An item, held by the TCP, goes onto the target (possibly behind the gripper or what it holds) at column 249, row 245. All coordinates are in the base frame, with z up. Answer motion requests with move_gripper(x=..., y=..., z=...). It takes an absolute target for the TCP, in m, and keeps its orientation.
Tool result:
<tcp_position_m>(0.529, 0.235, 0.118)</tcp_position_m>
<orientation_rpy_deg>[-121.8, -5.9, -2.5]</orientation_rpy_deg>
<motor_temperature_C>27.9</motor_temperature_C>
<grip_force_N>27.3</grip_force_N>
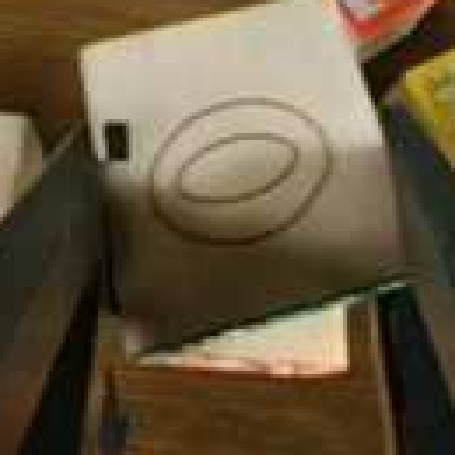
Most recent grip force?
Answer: 27.3 N
